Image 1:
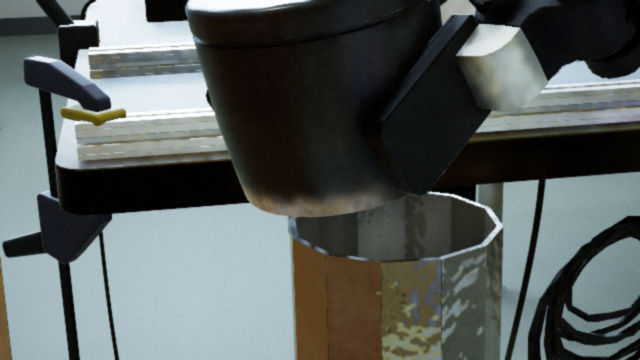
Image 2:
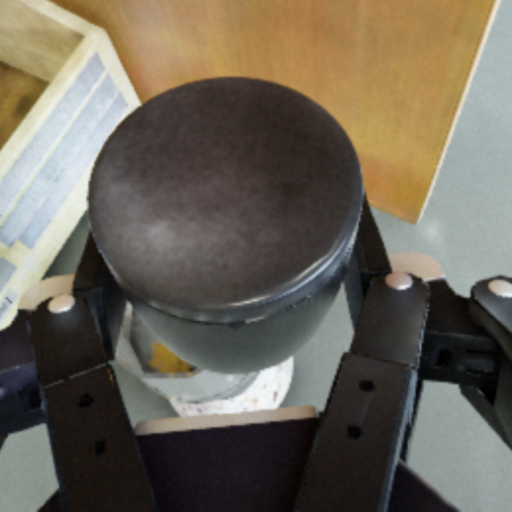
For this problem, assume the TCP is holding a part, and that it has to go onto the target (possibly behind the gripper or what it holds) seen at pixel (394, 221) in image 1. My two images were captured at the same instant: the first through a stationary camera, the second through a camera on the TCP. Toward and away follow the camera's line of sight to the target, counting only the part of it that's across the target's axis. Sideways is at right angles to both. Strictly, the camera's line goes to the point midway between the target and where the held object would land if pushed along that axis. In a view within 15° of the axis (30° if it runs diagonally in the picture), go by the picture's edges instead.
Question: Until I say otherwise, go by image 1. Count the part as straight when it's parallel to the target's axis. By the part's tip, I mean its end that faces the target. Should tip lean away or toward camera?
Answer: toward
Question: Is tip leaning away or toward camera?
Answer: away
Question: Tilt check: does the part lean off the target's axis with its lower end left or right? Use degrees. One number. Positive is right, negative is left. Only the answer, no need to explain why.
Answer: 10
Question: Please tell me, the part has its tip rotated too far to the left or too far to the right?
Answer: Too far to the right.
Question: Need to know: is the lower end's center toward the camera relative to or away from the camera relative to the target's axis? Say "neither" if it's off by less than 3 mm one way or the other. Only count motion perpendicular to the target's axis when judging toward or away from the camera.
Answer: away
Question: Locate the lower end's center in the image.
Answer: (346, 174)
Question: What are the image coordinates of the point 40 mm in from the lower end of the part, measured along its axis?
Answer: (315, 18)
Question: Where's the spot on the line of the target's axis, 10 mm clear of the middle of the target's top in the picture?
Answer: (394, 181)
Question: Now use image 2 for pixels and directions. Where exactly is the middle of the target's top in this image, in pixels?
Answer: (172, 286)
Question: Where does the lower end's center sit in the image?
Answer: (238, 279)
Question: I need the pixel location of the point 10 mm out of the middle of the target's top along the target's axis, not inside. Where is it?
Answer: (164, 276)
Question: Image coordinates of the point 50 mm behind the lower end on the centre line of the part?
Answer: (224, 175)
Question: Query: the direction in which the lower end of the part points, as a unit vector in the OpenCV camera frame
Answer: [0.02, 0.62, 0.78]
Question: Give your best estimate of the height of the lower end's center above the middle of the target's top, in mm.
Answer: 7 mm
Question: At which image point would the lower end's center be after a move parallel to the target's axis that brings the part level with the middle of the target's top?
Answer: (241, 285)
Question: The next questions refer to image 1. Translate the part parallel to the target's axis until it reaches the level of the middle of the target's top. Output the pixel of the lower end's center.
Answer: (347, 200)
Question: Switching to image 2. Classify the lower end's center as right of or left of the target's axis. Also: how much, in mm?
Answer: right, 16 mm
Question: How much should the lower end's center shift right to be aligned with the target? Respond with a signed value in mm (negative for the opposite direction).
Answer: -16
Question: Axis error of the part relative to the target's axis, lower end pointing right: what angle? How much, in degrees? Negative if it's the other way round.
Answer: -8
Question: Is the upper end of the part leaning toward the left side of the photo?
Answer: No
